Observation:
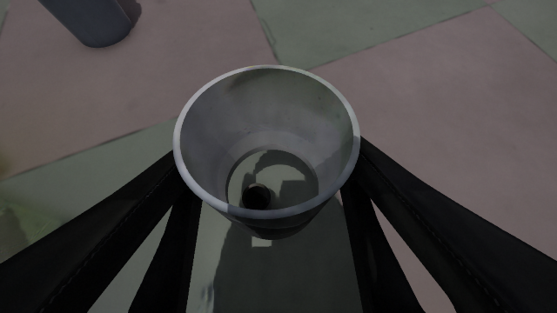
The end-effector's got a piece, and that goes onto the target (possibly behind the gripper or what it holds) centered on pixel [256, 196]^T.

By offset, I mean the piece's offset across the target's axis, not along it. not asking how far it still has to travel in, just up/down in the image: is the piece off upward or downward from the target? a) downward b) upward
b
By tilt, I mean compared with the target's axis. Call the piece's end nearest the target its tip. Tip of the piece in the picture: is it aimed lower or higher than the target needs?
lower
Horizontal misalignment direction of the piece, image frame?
right
